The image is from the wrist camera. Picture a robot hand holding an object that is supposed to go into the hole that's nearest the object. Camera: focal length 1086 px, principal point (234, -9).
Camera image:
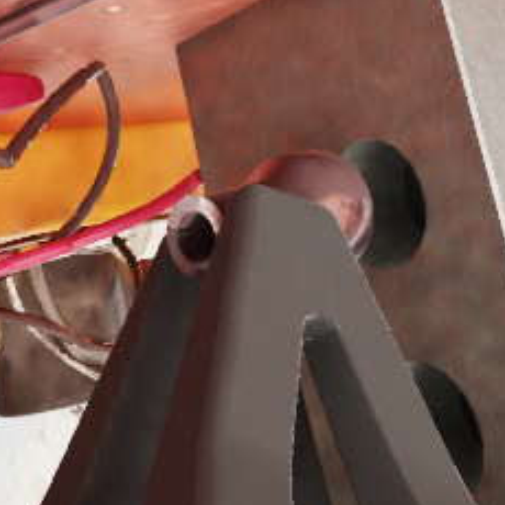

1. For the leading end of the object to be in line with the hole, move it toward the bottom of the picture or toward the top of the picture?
down
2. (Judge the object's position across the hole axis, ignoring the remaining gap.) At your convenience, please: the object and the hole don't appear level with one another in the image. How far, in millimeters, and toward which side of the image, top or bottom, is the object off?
Toward the top, 0.7 mm
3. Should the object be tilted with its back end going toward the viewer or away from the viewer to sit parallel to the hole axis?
away
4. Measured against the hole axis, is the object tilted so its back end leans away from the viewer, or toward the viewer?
toward
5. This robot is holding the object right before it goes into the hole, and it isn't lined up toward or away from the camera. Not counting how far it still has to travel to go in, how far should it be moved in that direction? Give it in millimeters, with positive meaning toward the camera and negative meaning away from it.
-1.8 mm
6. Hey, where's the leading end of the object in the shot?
(330, 208)
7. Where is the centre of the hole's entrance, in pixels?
(376, 204)
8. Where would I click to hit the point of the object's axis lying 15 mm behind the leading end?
(253, 225)
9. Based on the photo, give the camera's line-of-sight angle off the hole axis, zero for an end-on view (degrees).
49
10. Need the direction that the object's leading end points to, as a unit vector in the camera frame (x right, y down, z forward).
[0.69, 0.01, 0.72]
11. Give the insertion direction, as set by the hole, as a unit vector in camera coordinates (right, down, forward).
[0.81, -0.04, 0.58]
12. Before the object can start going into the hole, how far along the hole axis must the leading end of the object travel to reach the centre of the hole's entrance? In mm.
9.5 mm
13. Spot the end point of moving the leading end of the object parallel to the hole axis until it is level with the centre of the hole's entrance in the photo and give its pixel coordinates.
(383, 198)
